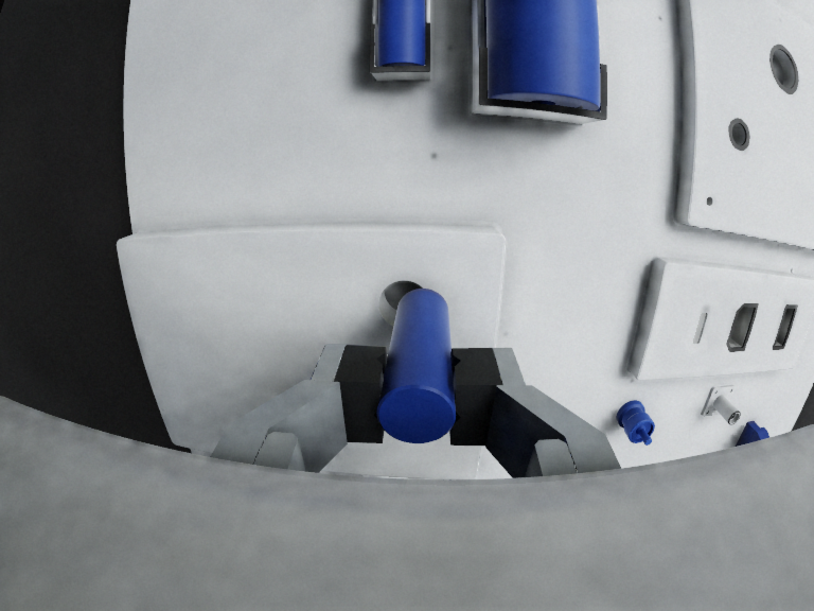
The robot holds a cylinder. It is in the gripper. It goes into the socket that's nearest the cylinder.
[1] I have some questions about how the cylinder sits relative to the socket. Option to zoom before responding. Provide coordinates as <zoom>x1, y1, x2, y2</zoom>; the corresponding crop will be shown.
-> <zoom>280, 210, 520, 450</zoom>
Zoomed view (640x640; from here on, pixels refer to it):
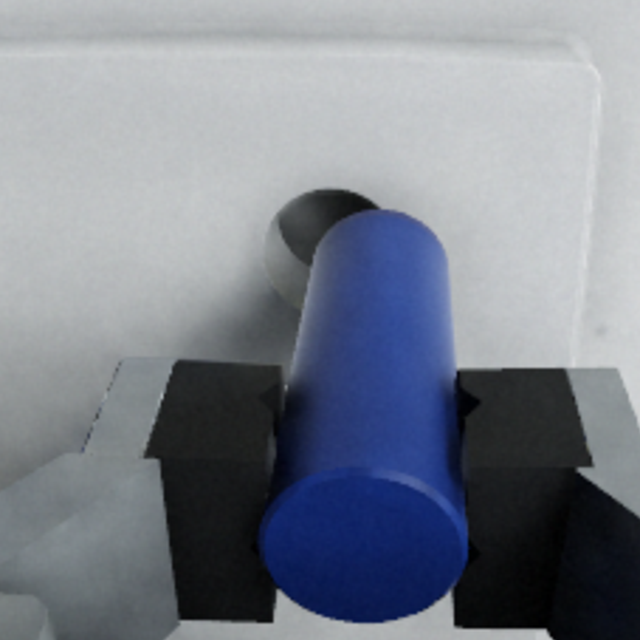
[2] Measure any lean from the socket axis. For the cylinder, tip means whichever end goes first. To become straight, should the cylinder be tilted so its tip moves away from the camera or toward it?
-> It should be tilted so its tip moves away from the camera.
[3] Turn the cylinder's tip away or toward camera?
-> away
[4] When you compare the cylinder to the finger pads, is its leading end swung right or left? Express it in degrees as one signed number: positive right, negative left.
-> 1
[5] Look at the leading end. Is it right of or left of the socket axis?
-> Right
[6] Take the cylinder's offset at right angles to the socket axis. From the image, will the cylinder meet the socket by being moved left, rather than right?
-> Yes
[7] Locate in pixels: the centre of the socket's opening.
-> [331, 254]
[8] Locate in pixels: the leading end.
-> [380, 271]
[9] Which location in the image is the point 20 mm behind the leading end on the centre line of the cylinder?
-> [375, 357]
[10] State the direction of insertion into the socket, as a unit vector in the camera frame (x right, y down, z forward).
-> [0.07, -0.37, 0.93]
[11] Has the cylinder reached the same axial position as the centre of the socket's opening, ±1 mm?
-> No
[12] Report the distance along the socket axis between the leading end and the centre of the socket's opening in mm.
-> 4 mm
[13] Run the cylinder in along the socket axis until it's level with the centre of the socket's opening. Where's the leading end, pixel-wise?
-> [381, 257]
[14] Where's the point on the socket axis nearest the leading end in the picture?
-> [328, 268]
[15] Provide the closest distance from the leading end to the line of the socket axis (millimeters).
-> 6
